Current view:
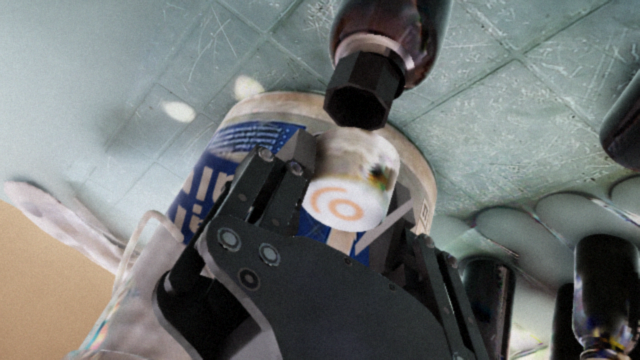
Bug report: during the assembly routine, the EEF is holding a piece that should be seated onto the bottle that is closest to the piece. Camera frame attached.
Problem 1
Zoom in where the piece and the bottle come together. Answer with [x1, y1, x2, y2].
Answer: [280, 60, 460, 240]
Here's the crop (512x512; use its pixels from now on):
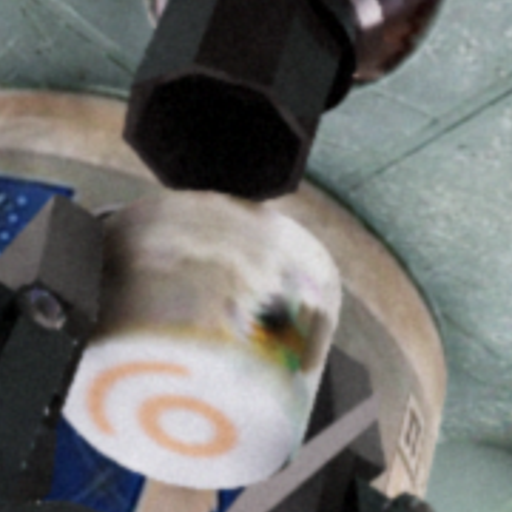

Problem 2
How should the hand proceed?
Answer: Shift the piece 5.9 mm left and 1.8 mm farther from the camera. Then push it straight on.

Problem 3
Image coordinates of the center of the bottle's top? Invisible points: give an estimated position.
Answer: (215, 139)

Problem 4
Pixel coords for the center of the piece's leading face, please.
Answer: (215, 279)

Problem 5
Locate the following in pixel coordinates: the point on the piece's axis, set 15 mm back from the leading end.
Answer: (185, 376)

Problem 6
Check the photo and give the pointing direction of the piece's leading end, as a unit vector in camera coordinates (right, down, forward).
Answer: [0.26, -0.78, 0.57]

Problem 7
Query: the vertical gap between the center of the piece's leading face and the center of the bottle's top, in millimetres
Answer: 23.1

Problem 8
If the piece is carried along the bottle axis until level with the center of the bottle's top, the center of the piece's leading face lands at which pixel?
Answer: (260, 146)

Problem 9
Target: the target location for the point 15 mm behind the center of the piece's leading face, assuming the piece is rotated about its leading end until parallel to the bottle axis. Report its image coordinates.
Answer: (181, 375)
